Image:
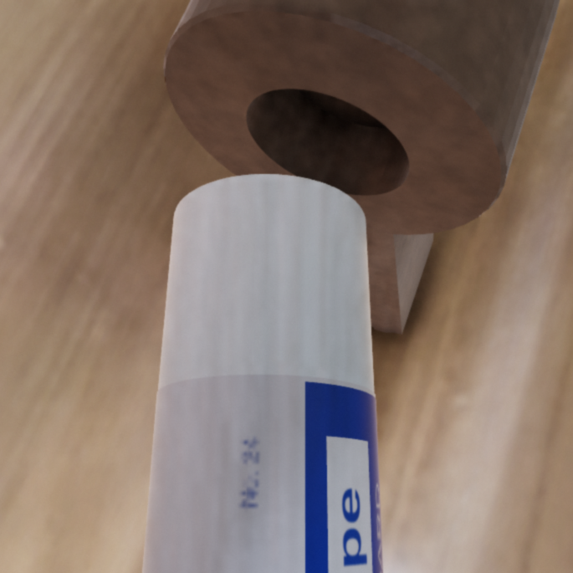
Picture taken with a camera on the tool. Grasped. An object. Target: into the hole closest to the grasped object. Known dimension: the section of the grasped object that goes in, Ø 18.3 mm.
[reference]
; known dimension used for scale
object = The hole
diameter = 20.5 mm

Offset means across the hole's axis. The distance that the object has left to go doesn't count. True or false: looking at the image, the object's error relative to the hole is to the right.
False

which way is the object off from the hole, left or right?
left

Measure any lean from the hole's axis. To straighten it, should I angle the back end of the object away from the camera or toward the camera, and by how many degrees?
Away from the camera, 7 degrees

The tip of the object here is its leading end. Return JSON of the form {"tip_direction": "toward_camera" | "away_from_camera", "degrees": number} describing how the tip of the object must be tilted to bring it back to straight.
{"tip_direction": "toward_camera", "degrees": 7}

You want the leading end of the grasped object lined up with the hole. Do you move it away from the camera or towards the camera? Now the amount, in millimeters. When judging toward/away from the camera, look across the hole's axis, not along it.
Away, 10.5 mm

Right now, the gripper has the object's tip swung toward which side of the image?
Left

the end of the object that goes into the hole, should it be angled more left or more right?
right
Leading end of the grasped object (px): [270, 222]
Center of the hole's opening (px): [326, 148]
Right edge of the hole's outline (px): [404, 182]
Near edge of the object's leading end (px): [284, 172]
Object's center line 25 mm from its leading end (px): [265, 498]

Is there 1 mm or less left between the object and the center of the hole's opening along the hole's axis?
No
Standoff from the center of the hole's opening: 15.6 mm
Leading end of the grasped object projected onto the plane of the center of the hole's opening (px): [325, 91]
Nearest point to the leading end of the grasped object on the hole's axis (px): [279, 263]
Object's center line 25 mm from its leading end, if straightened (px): [163, 478]
